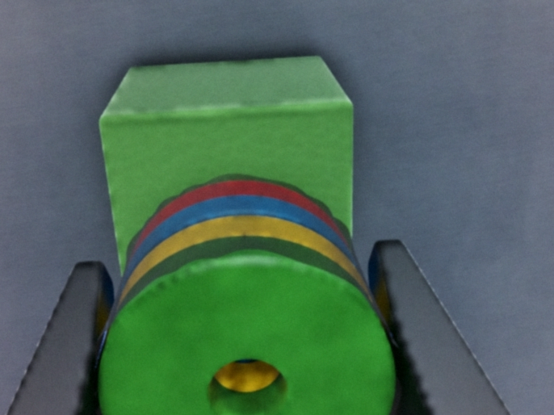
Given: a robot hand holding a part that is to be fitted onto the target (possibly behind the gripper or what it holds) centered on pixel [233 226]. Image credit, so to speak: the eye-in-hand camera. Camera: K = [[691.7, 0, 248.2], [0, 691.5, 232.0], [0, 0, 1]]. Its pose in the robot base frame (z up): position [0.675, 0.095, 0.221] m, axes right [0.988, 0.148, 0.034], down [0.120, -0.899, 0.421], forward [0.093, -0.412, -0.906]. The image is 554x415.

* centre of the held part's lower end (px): [240, 285]
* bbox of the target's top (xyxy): [93, 101, 353, 334]
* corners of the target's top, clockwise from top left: [93, 121], [352, 101], [353, 317], [129, 334]
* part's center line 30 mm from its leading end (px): [245, 381]
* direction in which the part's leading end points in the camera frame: [-0.03, -0.39, 0.92]

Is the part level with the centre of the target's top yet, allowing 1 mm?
no
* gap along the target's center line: 49 mm
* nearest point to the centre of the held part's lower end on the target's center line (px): [236, 333]

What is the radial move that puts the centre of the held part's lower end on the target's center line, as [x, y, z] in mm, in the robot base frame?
[0.6, -10.3, 0.0]

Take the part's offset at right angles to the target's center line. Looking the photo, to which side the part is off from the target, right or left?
Right

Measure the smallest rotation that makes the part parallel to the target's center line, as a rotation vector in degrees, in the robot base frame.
[2, 0, 0]

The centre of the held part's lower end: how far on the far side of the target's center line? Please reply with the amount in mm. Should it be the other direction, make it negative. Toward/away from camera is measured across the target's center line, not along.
-10

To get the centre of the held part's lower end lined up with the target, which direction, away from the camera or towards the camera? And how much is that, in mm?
away, 10 mm

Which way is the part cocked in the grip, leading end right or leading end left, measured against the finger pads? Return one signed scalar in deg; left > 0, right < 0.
0

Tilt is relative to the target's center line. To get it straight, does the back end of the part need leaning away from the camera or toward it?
Away from the camera

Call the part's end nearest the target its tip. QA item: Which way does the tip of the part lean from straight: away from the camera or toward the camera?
The tip leans 2° away from the camera.
